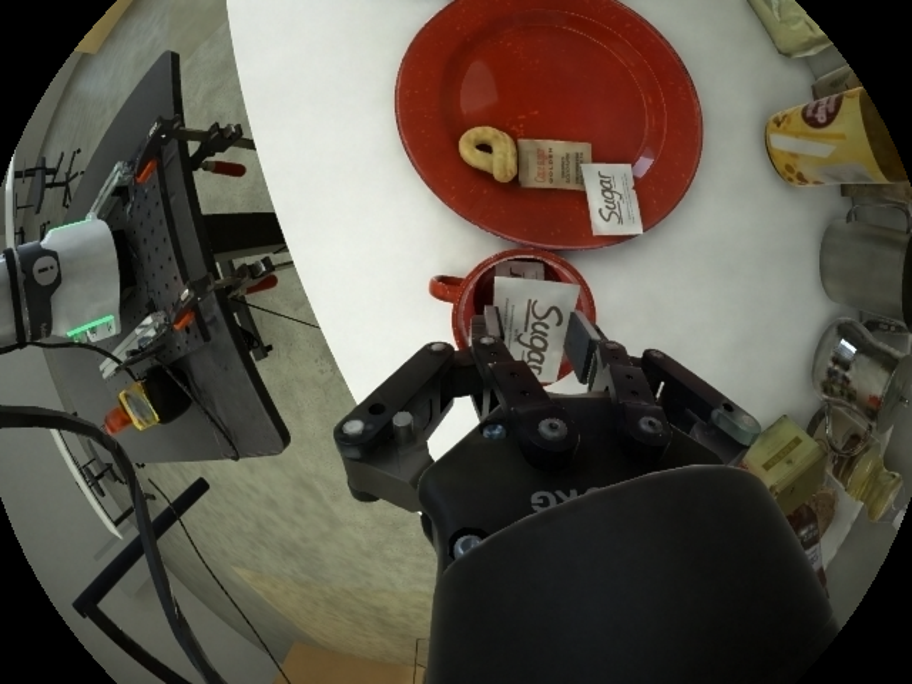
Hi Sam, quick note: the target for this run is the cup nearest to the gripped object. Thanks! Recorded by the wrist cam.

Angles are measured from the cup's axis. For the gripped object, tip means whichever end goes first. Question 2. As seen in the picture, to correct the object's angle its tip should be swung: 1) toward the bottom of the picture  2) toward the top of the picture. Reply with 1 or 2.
1

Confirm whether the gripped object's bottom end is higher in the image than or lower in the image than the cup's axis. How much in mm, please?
Higher, 2 mm

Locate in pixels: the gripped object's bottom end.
(528, 336)

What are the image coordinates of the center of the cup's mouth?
(524, 323)

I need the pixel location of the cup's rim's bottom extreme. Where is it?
(520, 385)

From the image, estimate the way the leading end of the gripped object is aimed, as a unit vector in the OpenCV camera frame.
[0.12, -0.55, 0.83]

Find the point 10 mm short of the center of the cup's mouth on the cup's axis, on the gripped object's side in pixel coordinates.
(525, 327)

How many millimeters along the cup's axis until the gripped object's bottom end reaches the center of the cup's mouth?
Unclear at this size: about 25 to 46 mm. A closer look would settle it.

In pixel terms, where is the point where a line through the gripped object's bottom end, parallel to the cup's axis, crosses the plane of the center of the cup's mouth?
(525, 320)
